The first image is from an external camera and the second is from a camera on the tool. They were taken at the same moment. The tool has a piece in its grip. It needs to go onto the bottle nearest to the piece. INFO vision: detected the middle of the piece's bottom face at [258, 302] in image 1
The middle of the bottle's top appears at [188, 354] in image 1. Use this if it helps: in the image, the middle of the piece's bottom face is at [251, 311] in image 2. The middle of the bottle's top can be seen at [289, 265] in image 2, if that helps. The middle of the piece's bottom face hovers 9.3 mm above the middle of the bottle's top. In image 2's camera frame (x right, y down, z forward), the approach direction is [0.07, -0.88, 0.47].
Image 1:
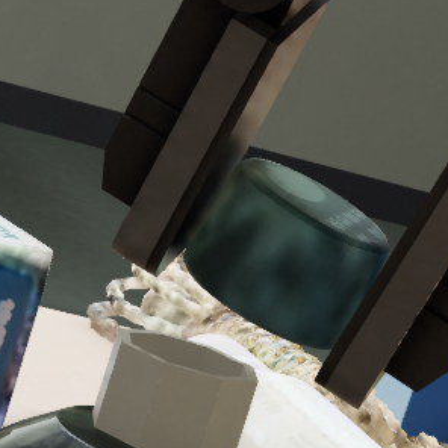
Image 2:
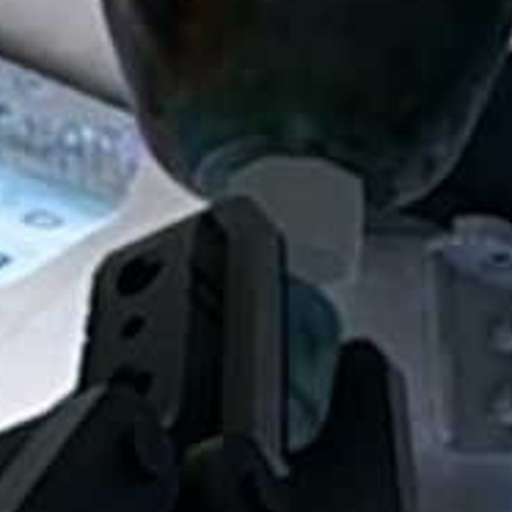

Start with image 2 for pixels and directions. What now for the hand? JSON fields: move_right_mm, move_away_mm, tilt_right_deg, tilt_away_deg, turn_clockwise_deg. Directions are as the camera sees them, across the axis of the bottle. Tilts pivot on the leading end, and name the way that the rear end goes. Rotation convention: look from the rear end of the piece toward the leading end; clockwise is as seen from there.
{"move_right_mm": 4.5, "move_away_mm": 4.7, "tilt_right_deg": 6, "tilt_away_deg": 11, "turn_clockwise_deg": 0}
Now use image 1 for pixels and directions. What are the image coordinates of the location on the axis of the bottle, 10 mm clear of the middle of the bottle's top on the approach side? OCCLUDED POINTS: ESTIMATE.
[211, 282]
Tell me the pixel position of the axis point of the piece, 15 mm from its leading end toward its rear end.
[316, 204]
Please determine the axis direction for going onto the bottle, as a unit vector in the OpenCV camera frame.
[-0.30, 0.94, 0.16]
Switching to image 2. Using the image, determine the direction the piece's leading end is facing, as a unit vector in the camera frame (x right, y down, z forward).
[0.15, -0.76, 0.64]
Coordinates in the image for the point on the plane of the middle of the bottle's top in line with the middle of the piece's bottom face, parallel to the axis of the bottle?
[258, 247]
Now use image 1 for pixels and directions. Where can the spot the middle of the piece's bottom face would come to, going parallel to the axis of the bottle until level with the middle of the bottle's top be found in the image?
[236, 370]
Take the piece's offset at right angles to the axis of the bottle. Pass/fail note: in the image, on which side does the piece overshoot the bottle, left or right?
Right
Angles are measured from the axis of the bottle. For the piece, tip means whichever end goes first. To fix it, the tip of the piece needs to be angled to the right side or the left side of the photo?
It needs to be angled to the right side.
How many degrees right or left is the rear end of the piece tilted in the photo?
12° right.
